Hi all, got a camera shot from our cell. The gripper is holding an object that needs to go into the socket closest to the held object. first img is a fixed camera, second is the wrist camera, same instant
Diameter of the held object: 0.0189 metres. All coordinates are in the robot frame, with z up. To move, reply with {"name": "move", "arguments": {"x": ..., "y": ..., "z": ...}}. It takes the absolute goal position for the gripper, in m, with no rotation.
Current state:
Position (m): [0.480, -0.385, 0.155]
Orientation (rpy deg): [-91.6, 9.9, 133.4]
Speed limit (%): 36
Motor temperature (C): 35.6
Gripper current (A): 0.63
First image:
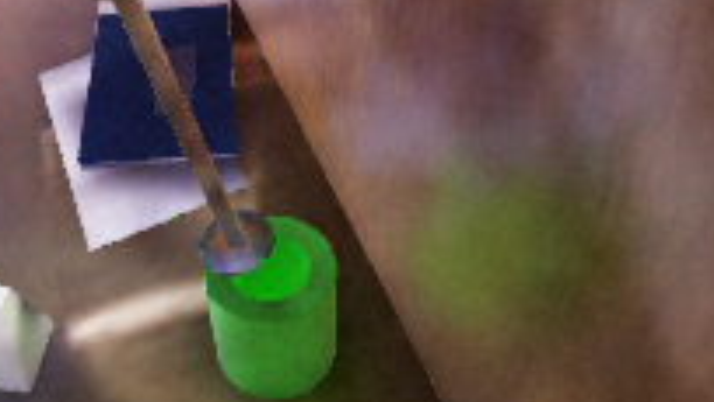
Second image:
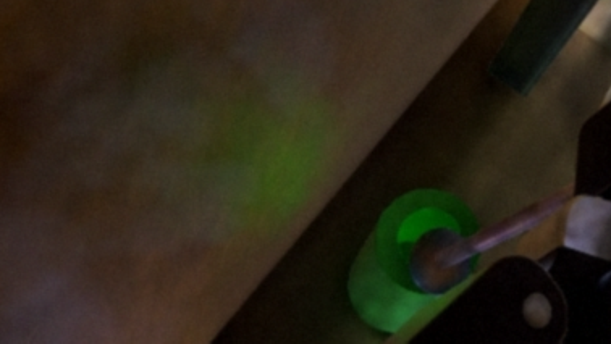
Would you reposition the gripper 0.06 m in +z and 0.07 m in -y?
{"name": "move", "arguments": {"x": 0.480, "y": -0.455, "z": 0.215}}
